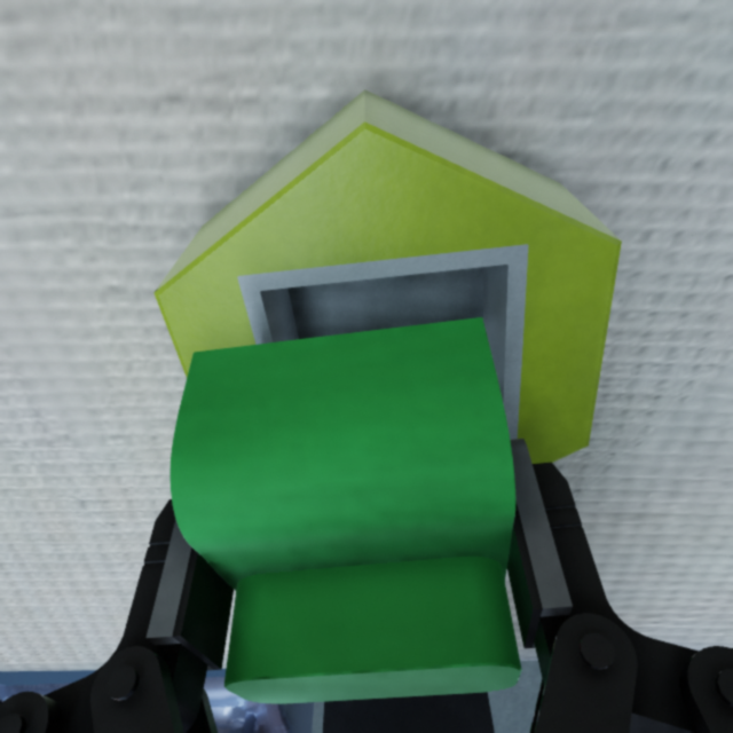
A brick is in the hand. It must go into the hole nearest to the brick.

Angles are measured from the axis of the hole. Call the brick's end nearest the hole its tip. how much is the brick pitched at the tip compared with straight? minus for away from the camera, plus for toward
+15°
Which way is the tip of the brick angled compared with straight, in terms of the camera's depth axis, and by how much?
Toward the camera, 15°
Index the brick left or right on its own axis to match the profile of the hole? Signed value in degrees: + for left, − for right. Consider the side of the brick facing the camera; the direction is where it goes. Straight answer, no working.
-2
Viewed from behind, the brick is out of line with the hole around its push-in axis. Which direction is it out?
Counterclockwise
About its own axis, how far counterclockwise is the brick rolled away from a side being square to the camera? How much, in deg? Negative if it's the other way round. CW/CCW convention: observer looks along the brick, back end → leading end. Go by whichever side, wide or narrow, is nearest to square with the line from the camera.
8
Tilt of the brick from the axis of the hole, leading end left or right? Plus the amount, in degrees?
1 degree left
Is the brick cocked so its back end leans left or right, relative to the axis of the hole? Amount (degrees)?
1 degree right
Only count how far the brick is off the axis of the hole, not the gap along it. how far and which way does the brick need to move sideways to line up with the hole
10 mm right
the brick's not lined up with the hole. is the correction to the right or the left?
to the right
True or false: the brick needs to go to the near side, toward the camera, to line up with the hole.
False
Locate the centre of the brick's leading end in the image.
(357, 418)
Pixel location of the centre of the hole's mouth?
(393, 378)
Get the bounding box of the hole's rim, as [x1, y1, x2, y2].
[259, 263, 508, 465]
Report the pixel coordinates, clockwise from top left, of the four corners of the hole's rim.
(259, 291), (508, 263), (501, 448), (304, 465)
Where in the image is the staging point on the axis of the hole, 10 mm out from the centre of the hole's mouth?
(394, 399)
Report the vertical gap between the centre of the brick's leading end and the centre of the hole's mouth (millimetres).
23
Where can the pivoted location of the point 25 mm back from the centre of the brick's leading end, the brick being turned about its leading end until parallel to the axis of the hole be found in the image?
(356, 493)
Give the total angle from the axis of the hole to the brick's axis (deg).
15
